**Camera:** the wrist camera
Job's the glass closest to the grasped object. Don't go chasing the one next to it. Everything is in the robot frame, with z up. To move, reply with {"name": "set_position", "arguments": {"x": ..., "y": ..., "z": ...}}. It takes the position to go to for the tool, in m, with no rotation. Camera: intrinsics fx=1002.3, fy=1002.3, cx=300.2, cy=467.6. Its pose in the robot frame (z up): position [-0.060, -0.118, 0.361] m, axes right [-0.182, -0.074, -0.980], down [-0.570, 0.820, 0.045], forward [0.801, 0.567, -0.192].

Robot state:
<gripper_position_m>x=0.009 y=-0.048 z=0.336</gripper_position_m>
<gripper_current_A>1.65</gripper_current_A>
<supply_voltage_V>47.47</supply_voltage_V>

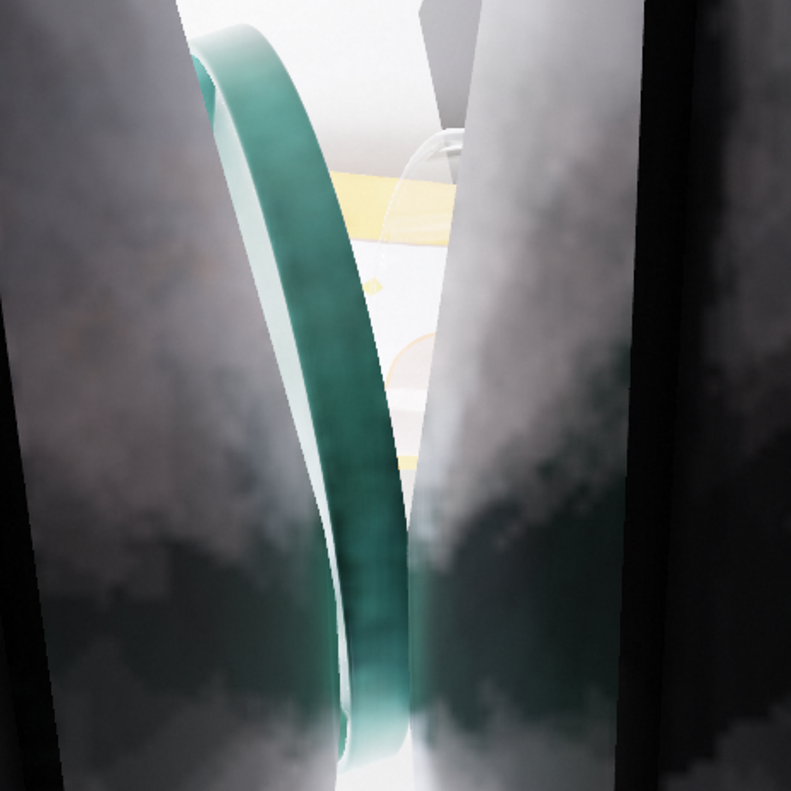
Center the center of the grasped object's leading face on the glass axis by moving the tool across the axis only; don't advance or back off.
{"name": "set_position", "arguments": {"x": 0.009, "y": -0.047, "z": 0.336}}
